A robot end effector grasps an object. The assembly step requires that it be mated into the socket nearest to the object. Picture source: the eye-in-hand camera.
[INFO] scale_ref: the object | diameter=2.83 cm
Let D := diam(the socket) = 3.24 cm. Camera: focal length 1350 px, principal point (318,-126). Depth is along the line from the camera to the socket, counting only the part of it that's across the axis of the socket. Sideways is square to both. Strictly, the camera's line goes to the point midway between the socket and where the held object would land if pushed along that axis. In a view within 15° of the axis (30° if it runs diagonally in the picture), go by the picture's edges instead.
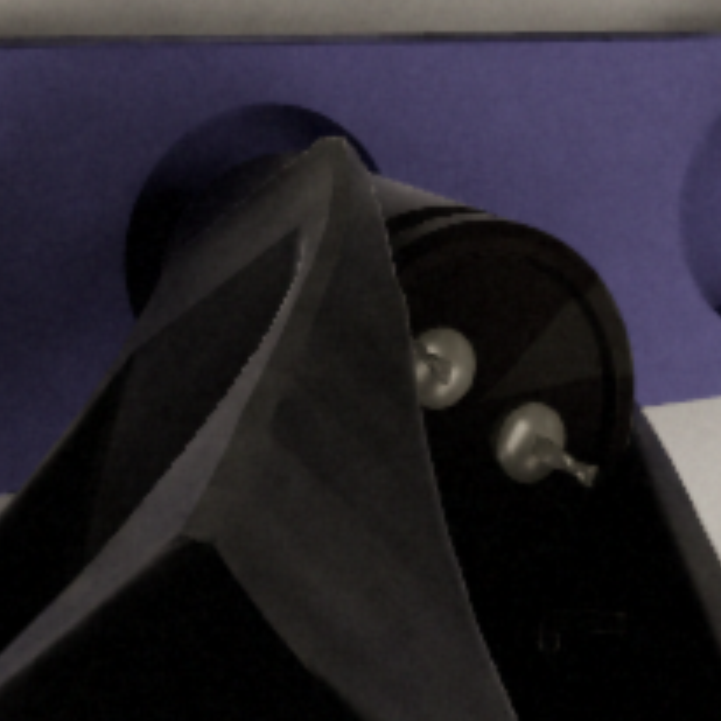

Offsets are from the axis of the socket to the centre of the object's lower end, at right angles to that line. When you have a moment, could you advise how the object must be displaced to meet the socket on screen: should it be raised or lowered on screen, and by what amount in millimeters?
Raised, 2 mm
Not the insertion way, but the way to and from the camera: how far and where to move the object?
3 mm closer to the camera
